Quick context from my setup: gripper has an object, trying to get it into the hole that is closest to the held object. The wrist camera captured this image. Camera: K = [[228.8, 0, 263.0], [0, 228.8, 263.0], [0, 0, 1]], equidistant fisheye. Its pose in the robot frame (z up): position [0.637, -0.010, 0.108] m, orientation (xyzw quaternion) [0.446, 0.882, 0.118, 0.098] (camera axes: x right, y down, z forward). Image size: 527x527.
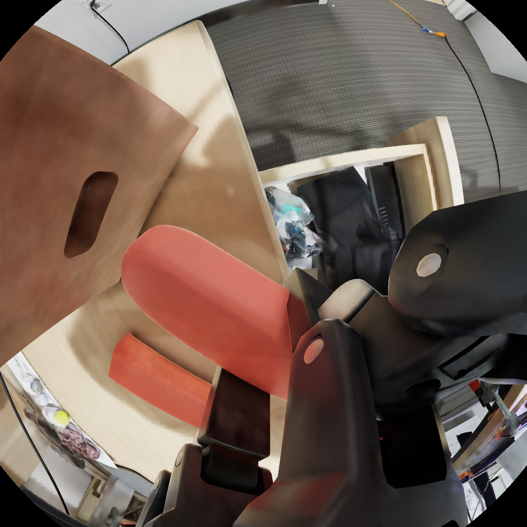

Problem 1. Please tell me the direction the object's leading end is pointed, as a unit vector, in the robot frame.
[0.01, -1.00, 0.01]
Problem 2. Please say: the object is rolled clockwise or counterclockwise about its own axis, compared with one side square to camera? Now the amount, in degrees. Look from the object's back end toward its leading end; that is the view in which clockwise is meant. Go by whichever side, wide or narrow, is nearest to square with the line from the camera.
Clockwise, 34°
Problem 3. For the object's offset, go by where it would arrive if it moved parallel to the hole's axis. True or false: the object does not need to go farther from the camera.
False
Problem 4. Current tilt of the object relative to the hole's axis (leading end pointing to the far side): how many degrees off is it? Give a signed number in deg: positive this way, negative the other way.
0
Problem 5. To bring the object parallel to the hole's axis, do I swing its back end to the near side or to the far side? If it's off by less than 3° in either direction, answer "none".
none
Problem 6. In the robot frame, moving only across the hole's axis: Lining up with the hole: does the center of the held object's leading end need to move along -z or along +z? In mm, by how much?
-z, 1.1 mm
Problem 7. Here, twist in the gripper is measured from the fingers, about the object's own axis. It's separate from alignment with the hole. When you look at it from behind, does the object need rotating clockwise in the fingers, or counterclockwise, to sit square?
clockwise
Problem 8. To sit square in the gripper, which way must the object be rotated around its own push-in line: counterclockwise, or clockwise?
It must be rotated clockwise, by 25 degrees.
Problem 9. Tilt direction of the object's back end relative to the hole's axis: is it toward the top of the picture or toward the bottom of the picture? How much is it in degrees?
Up, 1°
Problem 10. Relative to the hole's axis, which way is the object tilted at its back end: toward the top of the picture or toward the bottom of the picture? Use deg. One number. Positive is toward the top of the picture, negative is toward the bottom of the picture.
1
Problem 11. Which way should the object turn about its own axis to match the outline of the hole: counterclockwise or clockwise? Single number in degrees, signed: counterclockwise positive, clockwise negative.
-23
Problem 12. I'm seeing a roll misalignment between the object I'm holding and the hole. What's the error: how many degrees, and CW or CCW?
23° CCW
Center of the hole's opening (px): (89, 216)
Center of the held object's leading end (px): (133, 252)
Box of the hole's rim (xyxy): [64, 171, 118, 258]
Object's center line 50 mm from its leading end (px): (263, 340)
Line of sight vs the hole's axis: 55°
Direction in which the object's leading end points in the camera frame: [-0.82, -0.56, -0.13]
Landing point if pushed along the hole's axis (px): (88, 213)
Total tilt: 1°
